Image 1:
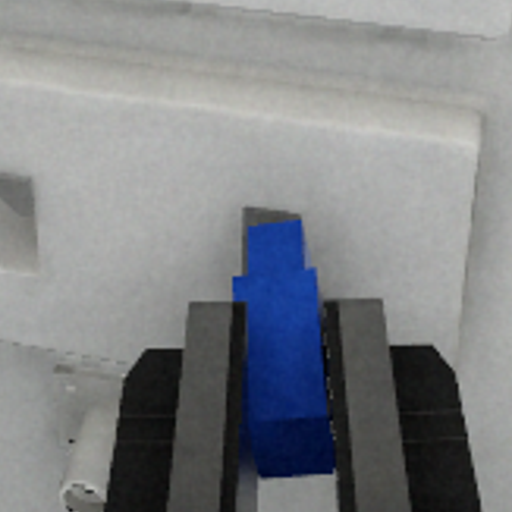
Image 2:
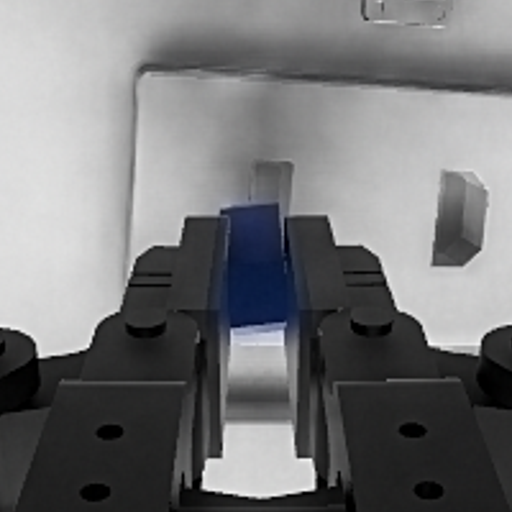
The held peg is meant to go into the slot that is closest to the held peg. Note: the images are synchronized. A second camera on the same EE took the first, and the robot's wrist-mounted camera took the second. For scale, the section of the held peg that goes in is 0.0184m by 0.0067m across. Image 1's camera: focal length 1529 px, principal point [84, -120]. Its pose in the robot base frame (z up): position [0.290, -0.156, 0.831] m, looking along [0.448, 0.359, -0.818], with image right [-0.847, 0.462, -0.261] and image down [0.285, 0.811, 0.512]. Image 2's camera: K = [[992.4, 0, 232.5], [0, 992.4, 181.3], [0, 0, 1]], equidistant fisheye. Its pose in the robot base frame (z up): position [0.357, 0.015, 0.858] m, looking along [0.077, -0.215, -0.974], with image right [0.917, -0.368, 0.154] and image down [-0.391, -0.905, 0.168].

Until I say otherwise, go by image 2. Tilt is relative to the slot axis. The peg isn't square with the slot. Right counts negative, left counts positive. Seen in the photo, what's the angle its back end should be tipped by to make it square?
-10°
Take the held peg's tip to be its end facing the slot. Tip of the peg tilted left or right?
Right
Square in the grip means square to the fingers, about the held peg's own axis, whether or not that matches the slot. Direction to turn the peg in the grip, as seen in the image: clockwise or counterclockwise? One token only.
clockwise
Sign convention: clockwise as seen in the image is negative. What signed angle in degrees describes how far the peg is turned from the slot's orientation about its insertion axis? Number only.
11
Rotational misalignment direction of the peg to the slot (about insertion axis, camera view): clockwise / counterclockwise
counterclockwise
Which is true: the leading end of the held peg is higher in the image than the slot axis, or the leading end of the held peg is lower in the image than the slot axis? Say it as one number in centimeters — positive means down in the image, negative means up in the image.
0.57
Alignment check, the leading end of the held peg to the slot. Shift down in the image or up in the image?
Up
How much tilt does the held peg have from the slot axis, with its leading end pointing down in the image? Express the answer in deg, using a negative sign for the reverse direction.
1
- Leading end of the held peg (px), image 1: [287, 276]
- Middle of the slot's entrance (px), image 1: [270, 265]
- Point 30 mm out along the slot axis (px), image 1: [228, 451]
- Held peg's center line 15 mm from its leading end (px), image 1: [290, 371]
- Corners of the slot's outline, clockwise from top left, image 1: [242, 205], [301, 214], [297, 322], [241, 313]
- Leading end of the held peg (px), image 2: [256, 254]
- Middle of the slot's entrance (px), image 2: [269, 214]
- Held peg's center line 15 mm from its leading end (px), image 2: [256, 276]
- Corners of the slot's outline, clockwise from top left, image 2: [252, 159], [294, 161], [285, 266], [244, 265]
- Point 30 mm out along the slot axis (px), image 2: [306, 253]
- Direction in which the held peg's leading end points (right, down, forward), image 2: [0.02, -0.16, 0.99]
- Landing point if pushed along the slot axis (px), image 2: [249, 245]
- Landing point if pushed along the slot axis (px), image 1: [296, 236]
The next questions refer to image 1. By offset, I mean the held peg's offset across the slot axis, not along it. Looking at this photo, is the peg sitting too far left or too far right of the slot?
It's sitting too far right.
